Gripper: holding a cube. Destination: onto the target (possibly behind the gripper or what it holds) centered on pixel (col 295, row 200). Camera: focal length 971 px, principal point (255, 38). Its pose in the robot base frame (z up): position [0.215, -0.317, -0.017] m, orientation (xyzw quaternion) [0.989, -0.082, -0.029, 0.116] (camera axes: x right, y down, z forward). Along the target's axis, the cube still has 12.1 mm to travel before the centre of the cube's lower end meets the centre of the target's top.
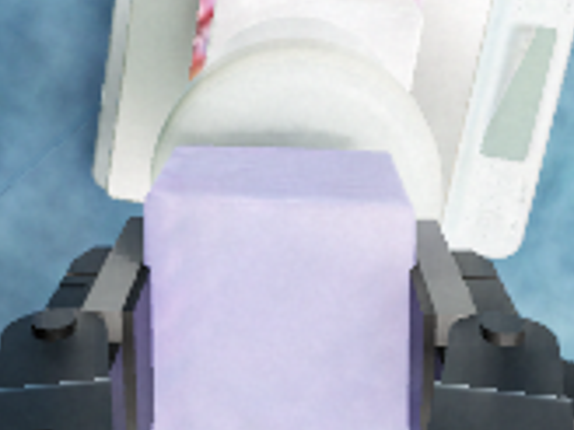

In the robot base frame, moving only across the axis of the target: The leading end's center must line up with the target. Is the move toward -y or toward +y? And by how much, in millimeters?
+y, 3 mm
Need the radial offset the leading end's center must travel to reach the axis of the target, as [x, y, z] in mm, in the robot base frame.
[2.5, 2.9, 0.0]
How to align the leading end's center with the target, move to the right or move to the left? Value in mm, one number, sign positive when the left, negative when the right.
-2
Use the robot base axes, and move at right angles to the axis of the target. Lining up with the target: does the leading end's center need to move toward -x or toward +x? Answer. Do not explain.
+x
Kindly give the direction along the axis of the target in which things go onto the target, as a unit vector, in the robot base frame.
[0.00, 0.00, -1.00]
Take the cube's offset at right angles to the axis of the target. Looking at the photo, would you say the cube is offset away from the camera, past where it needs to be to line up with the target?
Yes
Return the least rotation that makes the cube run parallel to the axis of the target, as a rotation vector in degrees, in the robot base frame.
[7, -1, 0]
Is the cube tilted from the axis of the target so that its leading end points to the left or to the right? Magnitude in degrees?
right, 0.1°
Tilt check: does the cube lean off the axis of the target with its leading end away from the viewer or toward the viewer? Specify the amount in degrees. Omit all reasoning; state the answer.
away, 7.2°
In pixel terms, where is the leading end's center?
(283, 246)
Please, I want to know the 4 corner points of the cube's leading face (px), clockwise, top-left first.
(170, 145), (393, 143), (394, 346), (176, 346)
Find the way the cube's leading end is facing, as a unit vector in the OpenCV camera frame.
[0.04, -0.11, 0.99]
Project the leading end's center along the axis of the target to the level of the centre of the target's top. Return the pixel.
(283, 217)
